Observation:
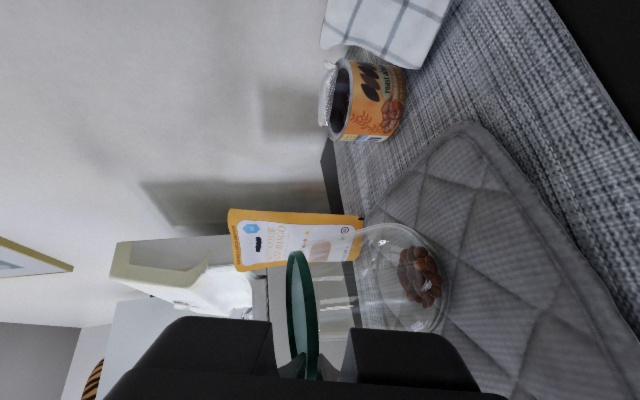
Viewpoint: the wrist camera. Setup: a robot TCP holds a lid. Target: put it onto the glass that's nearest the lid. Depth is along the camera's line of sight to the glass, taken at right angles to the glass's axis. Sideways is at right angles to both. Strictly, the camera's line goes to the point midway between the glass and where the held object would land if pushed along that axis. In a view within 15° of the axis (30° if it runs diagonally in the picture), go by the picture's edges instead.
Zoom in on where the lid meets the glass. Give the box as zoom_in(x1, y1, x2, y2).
zoom_in(140, 120, 420, 400)
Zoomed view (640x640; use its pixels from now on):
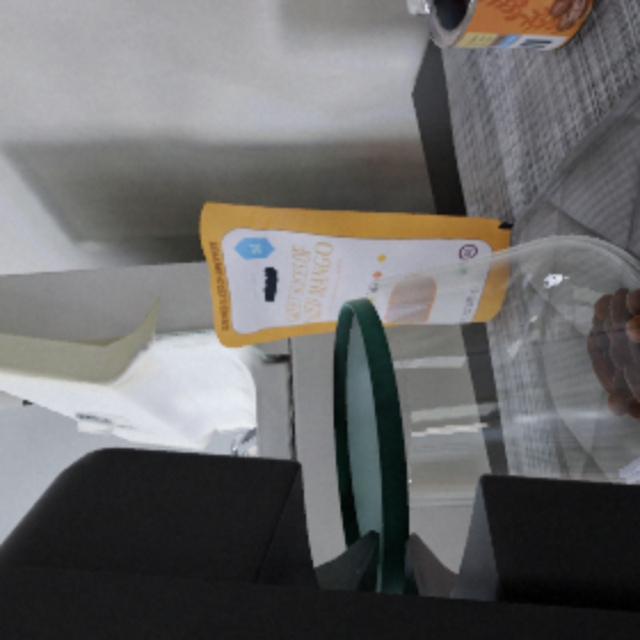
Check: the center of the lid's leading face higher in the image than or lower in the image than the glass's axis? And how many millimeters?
15.0 mm lower
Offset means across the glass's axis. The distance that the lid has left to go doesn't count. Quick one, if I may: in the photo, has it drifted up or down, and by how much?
Down, 15.0 mm
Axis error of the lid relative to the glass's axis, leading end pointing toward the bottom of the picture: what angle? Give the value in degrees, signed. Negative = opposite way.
1
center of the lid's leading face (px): x=371, y=439
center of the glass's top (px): x=381, y=387
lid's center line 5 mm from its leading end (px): x=356, y=441
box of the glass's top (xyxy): [361, 279, 409, 511]
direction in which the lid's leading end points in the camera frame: [0.96, -0.01, 0.27]
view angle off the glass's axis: 79 degrees
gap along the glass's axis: 4.0 mm
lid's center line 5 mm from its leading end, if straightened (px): x=356, y=441
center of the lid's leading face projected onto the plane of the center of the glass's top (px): x=383, y=437
